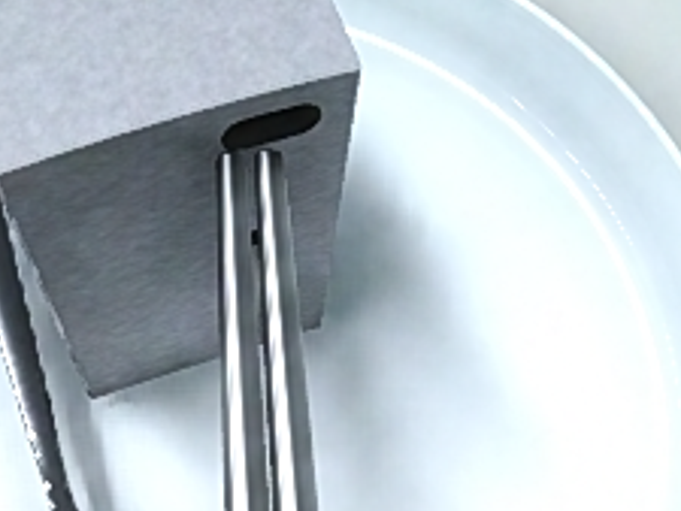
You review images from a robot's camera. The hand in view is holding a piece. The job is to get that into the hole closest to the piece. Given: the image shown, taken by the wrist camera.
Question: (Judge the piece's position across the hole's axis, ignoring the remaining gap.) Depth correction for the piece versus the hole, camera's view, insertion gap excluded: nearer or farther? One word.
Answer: nearer
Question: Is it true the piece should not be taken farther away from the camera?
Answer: Yes
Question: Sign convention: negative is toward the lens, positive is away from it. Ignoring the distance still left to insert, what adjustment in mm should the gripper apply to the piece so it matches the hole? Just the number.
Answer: -1.1
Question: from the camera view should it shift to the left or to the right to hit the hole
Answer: to the right
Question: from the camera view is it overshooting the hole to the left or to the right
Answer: to the left
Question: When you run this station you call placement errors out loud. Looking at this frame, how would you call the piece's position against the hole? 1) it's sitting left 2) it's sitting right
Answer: 1
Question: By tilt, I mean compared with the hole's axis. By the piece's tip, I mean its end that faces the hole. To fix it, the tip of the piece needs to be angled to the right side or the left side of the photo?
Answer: It needs to be angled to the left side.
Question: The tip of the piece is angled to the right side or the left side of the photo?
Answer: It is angled to the right side.
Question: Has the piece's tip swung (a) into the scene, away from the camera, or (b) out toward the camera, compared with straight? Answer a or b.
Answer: a
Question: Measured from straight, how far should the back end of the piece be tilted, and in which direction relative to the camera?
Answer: 2°, away from the camera
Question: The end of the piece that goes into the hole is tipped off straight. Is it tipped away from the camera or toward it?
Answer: away
